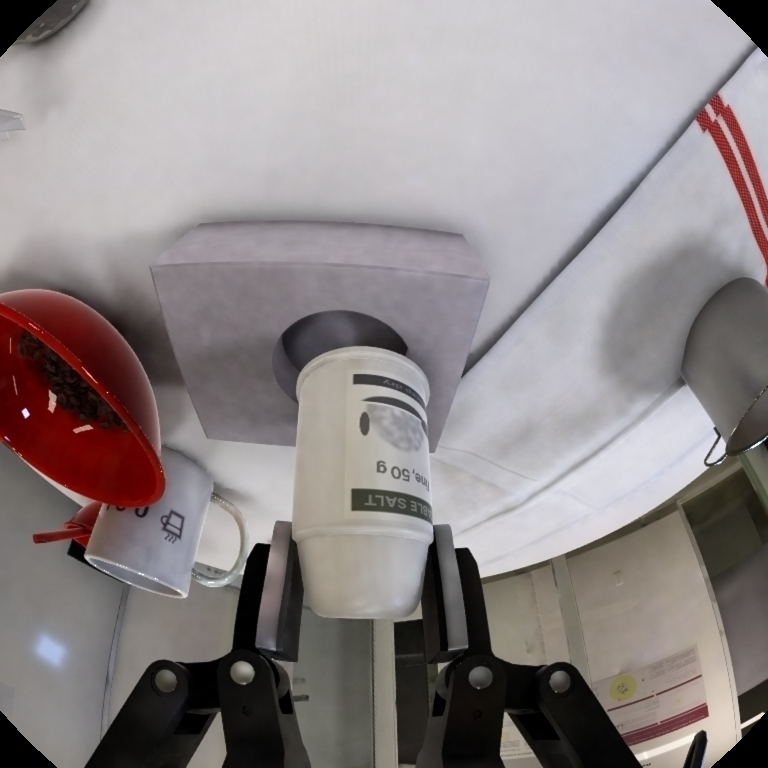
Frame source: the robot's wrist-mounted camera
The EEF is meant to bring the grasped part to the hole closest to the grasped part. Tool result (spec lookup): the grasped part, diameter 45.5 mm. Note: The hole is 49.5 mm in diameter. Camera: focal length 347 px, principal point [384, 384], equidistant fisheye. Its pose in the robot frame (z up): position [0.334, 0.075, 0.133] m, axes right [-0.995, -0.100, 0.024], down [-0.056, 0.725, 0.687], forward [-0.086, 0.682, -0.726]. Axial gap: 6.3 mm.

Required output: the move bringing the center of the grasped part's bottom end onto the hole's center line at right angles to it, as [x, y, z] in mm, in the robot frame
[7.7, -3.6, 0.0]
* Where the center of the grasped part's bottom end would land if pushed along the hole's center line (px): [363, 380]
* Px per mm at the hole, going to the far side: 2.1
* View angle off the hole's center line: 41.5°
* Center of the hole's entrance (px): [341, 371]
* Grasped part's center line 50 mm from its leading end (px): [359, 538]
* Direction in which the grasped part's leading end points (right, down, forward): [-0.01, -0.78, 0.63]
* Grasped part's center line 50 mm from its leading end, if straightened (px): [359, 530]
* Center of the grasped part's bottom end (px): [362, 392]
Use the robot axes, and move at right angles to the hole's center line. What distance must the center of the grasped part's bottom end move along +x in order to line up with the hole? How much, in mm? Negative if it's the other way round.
7.7
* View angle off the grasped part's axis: 52.5°
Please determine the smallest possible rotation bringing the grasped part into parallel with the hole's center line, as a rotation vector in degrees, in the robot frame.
[8, 0, 0]
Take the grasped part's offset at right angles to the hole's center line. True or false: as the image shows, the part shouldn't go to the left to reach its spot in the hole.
False
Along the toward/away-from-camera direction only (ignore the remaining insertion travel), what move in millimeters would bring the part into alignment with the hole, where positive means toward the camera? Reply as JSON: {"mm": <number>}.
{"mm": 3.6}
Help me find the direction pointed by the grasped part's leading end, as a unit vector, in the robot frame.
[0.00, -0.13, -0.99]
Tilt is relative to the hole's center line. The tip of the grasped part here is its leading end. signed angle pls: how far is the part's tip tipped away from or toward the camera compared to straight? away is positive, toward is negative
-7.7°
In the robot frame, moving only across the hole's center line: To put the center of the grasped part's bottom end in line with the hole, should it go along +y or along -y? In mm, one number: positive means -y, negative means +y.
3.6
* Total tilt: 7.7°
